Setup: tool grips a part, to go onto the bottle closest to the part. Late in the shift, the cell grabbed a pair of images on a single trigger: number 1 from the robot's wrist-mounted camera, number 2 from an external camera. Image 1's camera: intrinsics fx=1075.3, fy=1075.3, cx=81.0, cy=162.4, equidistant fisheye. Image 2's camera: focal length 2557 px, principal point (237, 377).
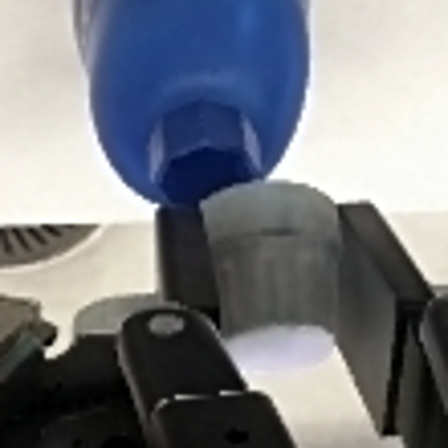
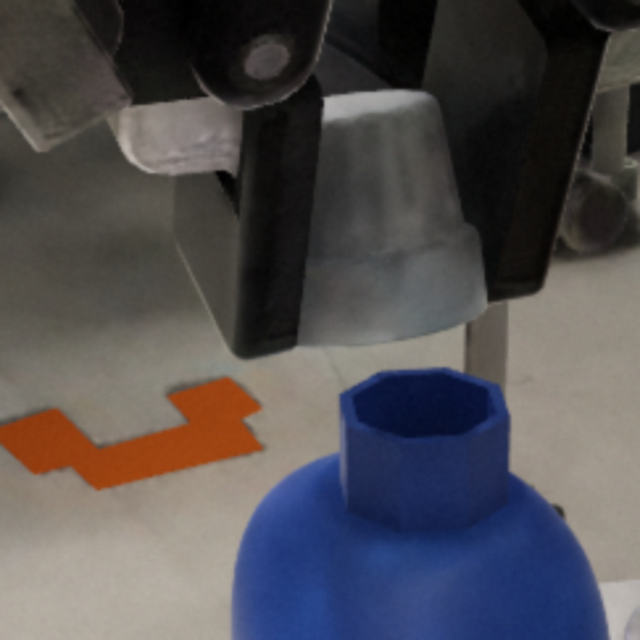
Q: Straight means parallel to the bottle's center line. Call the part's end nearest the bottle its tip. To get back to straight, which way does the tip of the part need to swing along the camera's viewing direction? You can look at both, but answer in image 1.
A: Away from the camera
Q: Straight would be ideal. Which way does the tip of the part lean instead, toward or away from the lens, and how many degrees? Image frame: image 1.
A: Toward the lens, 15°
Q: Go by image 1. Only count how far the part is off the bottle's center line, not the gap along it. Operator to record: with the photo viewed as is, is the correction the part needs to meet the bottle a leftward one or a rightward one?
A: Leftward
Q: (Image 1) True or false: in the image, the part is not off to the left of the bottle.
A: True
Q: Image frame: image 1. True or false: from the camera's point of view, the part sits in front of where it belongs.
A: True
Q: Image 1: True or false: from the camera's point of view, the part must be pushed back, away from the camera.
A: True
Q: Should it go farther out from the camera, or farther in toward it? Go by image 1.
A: Farther out from the camera, 3.3 mm.
